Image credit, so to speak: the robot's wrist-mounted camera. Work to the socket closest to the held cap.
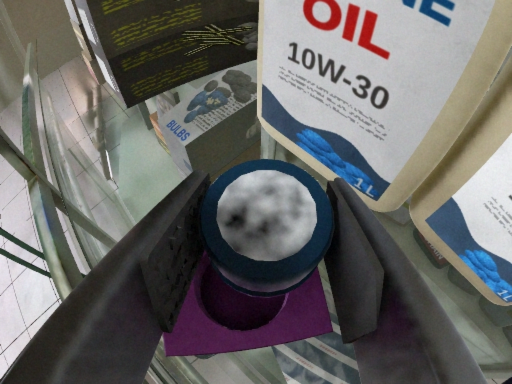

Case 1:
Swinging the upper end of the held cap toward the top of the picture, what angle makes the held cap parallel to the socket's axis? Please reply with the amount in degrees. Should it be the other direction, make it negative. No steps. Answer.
2

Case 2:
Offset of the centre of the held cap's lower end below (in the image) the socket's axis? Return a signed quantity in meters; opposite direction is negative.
-0.0108

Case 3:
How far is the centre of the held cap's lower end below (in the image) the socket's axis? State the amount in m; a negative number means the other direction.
-0.0108

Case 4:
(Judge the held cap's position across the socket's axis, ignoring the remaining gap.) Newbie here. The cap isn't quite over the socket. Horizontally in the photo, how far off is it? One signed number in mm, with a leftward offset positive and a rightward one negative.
-9.8 mm

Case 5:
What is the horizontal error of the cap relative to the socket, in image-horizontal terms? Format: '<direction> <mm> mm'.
right 9.8 mm

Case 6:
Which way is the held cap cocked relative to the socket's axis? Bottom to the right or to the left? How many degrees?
1° right

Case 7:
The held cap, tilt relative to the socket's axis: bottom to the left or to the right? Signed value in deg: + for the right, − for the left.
1
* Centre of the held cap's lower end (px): (264, 240)
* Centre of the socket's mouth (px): (241, 283)
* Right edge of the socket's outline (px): (289, 282)
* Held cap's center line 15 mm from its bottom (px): (265, 225)
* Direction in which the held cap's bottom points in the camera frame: [0.01, 0.50, 0.87]
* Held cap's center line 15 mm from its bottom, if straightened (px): (266, 224)
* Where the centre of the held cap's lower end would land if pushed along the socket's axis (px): (262, 260)
